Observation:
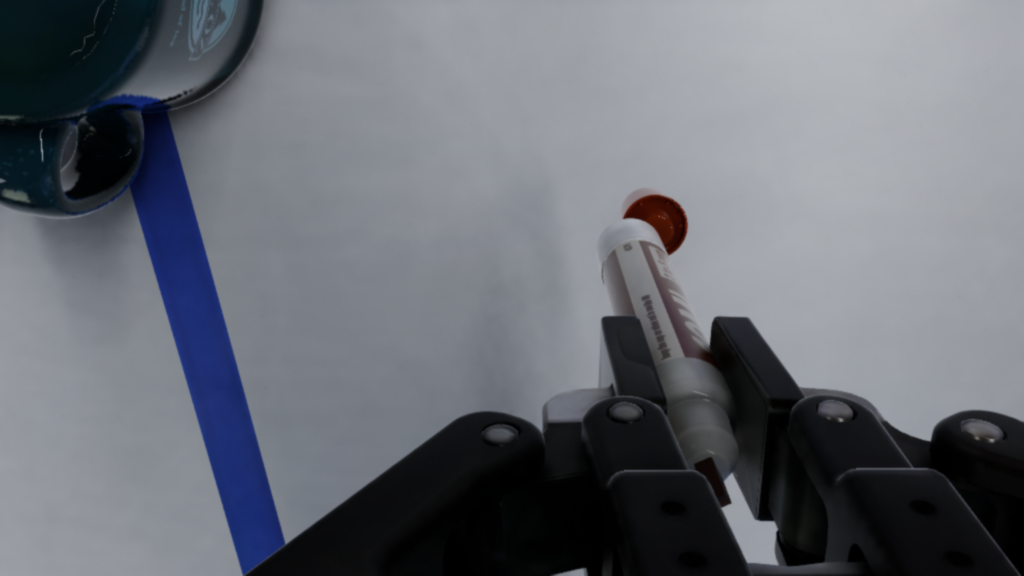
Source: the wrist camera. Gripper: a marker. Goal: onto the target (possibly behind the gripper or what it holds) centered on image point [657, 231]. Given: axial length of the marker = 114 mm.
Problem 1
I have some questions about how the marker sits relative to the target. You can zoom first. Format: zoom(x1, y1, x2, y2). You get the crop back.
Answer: zoom(530, 170, 690, 330)
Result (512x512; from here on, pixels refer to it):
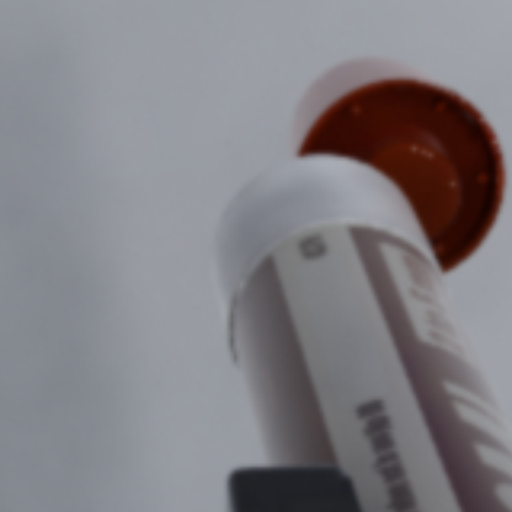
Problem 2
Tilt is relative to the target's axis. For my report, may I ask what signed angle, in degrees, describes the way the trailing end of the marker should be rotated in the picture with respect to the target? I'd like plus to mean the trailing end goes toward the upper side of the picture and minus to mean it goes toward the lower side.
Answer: +7°
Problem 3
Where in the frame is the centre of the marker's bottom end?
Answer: (315, 253)
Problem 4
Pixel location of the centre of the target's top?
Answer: (407, 196)
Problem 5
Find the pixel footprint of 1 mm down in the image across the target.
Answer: 11.6
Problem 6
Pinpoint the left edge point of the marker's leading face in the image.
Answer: (210, 253)
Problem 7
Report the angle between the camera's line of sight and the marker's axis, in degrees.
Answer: 21 deg
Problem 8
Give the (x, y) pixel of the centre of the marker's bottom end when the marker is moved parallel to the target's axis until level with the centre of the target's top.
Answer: (312, 246)
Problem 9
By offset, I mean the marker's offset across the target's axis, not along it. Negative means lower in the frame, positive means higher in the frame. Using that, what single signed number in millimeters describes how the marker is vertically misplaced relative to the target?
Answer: -4.4 mm
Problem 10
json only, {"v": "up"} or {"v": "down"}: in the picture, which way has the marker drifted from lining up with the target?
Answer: {"v": "down"}
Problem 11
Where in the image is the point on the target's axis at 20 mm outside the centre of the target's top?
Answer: (440, 250)
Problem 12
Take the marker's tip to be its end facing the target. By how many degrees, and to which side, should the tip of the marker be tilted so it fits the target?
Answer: 2° to the right
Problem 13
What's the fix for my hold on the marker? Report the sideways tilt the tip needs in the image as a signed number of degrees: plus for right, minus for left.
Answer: 2°
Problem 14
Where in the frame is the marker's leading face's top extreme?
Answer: (320, 152)
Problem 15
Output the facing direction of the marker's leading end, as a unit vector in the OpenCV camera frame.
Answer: [0.00, -0.38, 0.92]
